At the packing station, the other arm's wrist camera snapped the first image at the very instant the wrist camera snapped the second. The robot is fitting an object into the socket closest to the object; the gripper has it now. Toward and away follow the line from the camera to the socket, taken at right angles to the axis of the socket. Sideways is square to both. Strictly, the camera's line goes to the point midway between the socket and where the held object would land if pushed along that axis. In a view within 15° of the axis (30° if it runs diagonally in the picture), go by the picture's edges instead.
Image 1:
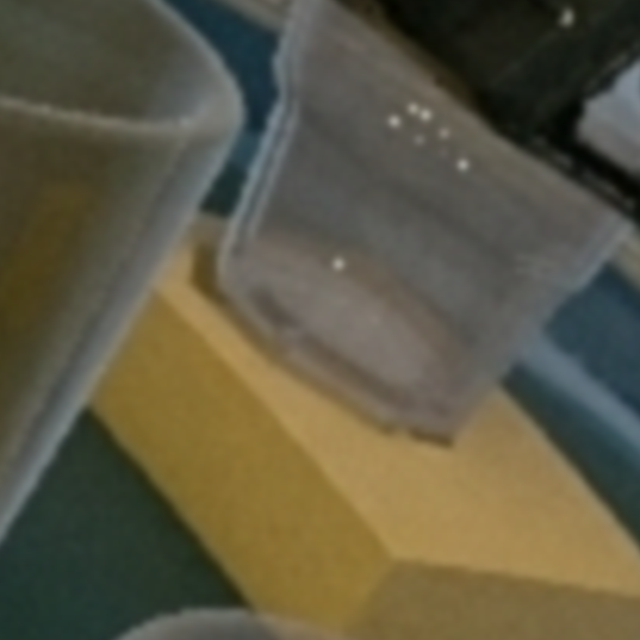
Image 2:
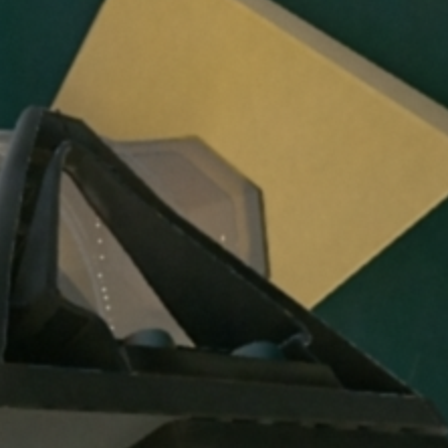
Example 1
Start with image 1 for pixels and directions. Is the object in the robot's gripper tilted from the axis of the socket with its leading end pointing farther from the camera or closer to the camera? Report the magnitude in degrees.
1 deg closer

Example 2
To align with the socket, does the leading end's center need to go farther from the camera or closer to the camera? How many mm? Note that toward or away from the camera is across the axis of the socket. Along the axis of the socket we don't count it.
3.0 mm farther

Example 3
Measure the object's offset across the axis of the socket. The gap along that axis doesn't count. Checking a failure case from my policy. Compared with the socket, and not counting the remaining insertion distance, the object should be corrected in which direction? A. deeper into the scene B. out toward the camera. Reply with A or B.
A

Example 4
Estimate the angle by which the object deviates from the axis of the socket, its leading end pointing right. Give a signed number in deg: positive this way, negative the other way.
0
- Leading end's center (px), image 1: [337, 342]
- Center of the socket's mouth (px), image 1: [324, 340]
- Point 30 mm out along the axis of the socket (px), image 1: [379, 241]
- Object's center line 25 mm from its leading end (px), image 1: [383, 259]
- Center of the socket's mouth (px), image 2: [169, 232]
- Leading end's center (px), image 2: [173, 229]
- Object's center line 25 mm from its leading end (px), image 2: [131, 244]
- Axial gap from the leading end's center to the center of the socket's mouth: 2.6 mm
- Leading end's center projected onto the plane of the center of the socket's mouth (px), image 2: [177, 227]
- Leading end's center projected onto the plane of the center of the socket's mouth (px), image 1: [332, 350]
